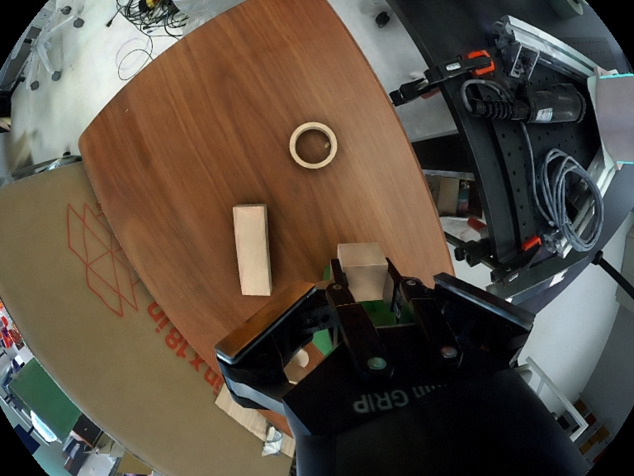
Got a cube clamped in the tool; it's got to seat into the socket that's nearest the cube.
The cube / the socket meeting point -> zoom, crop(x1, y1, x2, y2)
crop(310, 230, 420, 340)
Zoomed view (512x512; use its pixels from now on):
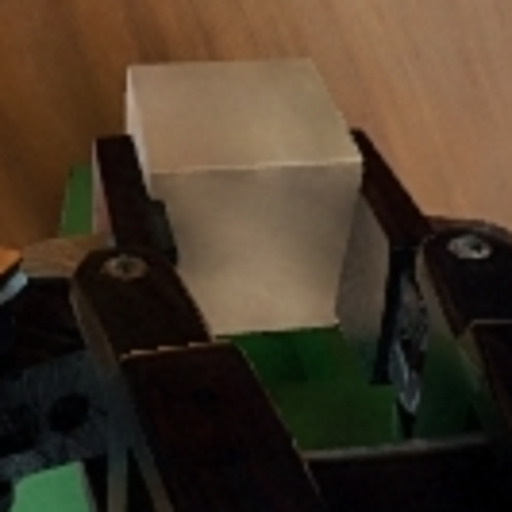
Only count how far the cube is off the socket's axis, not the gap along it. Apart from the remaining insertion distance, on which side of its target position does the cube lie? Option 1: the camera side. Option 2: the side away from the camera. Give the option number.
1
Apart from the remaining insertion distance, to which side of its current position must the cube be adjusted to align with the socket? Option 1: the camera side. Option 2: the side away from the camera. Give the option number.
2
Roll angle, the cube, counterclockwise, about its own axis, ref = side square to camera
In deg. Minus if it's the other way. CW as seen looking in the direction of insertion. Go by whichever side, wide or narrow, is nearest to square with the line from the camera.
13
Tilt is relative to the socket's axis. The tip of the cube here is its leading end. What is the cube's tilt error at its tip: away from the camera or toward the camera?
The tip is off by 10° away from the camera.
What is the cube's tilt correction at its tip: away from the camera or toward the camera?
The tip needs 10° toward the camera.
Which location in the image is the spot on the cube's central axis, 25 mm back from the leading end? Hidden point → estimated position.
(236, 130)
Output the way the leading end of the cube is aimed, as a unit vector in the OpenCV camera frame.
[0.02, 0.89, 0.45]
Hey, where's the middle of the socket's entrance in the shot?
(220, 327)
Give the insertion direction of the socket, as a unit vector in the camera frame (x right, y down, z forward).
[0.01, 0.96, 0.29]
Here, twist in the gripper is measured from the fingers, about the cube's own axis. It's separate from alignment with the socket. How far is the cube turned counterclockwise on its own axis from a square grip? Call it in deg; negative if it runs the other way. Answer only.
0
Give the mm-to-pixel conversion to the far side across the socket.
3.1
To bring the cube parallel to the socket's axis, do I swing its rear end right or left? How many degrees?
left, 1°
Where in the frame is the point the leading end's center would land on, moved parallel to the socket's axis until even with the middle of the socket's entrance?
(218, 353)
